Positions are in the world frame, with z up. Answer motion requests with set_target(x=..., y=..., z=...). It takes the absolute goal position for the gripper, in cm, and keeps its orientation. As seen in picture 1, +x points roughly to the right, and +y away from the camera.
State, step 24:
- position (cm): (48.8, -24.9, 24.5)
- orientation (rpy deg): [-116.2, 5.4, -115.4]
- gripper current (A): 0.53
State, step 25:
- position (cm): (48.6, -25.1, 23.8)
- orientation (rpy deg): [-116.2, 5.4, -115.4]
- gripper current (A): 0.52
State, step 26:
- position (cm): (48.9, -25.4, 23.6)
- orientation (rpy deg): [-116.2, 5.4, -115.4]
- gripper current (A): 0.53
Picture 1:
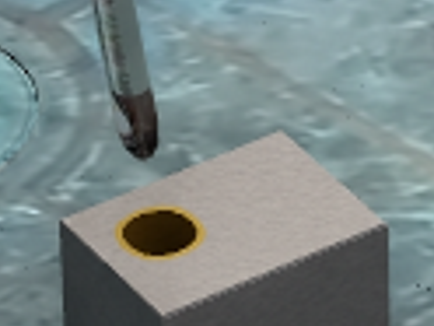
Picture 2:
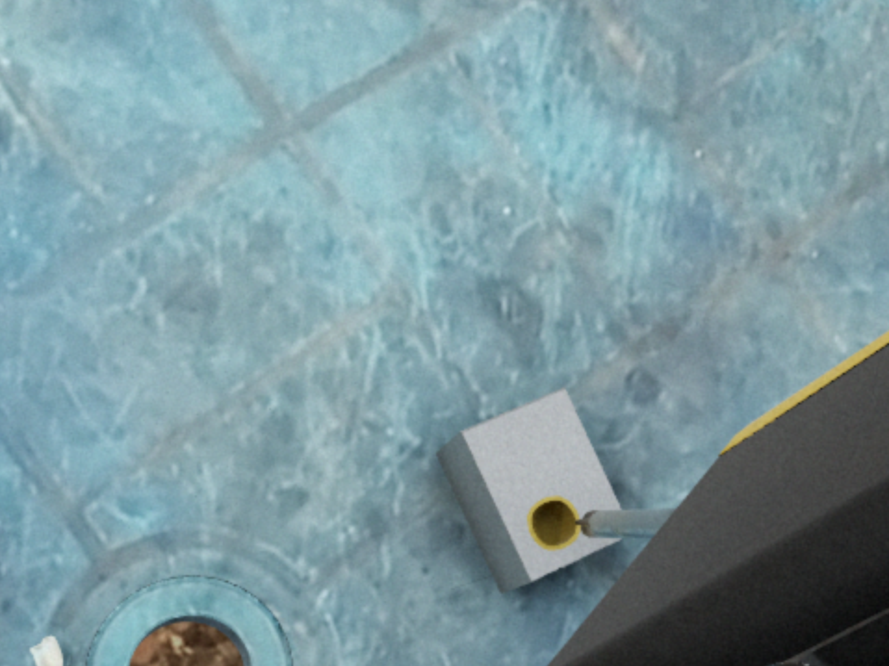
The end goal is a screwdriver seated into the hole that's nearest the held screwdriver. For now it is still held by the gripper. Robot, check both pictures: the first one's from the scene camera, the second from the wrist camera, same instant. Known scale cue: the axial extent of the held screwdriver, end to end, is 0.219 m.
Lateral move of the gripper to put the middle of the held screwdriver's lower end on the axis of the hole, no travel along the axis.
set_target(x=49.0, y=-25.1, z=23.6)
